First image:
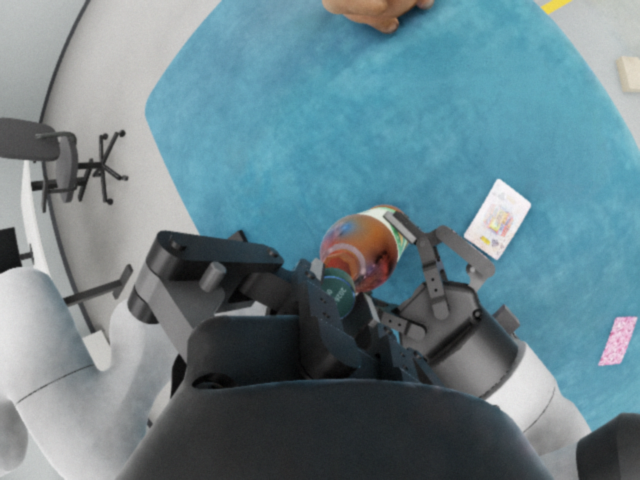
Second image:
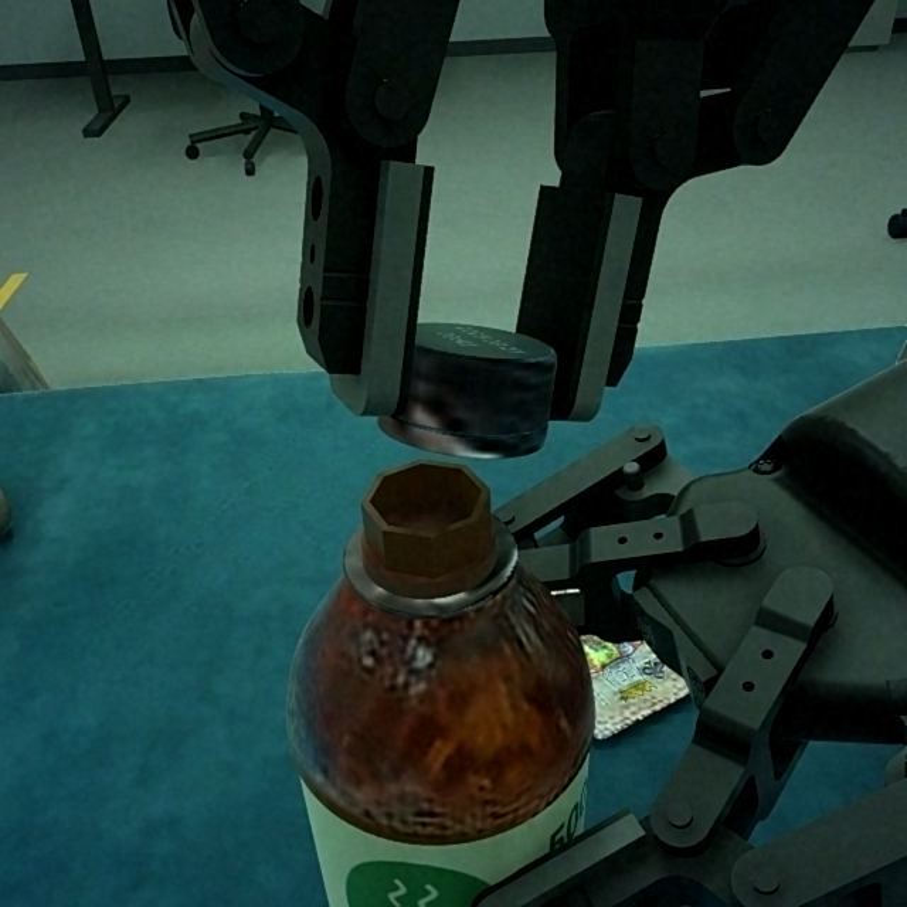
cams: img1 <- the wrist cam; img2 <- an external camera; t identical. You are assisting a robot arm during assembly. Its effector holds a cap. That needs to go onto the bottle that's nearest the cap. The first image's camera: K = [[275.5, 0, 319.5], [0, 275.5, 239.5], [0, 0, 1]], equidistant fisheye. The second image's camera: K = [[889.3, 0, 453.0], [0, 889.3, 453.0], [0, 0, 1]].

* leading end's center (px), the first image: (331, 289)
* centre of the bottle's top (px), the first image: (336, 271)
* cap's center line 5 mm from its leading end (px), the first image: (331, 292)
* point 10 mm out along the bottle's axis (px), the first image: (331, 276)
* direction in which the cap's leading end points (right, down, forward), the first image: [0.08, -0.18, 0.98]
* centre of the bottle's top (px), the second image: (425, 495)
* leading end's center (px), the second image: (461, 430)
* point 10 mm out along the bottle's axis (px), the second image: (422, 449)
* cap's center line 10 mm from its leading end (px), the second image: (468, 372)
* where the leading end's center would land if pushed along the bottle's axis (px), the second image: (463, 500)
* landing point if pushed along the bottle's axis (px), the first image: (339, 282)

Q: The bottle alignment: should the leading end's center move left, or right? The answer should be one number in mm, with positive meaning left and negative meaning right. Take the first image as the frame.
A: 2.1

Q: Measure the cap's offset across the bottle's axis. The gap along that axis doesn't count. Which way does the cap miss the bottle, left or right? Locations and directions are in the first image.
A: right

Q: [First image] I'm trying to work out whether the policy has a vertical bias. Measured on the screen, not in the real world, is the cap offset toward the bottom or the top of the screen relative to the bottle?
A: Bottom

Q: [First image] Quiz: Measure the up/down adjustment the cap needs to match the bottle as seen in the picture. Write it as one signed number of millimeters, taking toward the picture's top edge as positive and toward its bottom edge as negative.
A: +6.7 mm

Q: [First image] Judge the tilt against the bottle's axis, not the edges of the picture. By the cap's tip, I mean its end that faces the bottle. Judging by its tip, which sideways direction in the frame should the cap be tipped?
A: Right

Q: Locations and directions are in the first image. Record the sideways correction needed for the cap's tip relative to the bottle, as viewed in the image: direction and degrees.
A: Right, 18°
